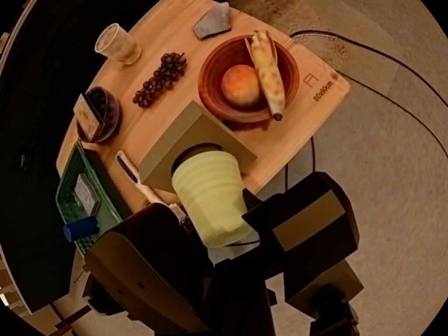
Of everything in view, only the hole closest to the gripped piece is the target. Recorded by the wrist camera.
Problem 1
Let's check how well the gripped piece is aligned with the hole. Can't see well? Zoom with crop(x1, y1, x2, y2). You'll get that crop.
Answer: crop(120, 60, 330, 270)
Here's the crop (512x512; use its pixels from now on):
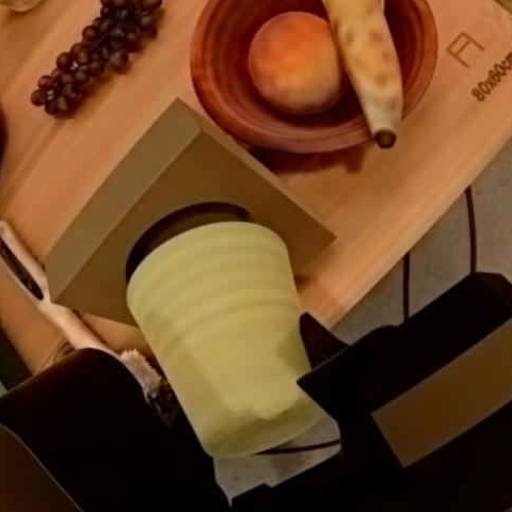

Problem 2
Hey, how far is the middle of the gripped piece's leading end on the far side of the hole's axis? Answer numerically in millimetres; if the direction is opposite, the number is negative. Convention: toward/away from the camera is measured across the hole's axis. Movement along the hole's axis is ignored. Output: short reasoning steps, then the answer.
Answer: Leading end at [209, 283], hole at [195, 260]
Gap along the axis ≈ 33.8 mm
Pushed straight in, it lands at [186, 236]
Its miss has a component of 25.5 px nearer to the camera
Scale that way ≈ 1.23 px/mm
Offset = 25.5 / 1.23 = 20.7 mm
So: -20.7

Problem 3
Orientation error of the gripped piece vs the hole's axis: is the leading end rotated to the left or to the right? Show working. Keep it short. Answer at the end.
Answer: Leading end at [209, 283]
50 mm back along its center line: [245, 374]
If it were straight, that would be at [254, 370]
The difference has a component of 9.5 px to the left
At about 2.42 px/mm, that's 9.5 / 2.42 = 3.9 mm
Its tail end leans asin(3.9 / 50) = 4° that way, so its leading end points to the right
So: right

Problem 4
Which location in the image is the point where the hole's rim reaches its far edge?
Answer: [214, 297]

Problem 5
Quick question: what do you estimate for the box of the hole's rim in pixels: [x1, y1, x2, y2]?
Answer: [125, 202, 261, 308]

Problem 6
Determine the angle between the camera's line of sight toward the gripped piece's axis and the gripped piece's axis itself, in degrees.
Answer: 54°

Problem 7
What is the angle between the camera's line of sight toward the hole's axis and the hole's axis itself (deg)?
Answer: 50°

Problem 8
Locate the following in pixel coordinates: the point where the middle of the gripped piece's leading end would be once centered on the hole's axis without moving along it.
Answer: [218, 305]

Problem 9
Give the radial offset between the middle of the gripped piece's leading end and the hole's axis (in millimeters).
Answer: 20.7 mm
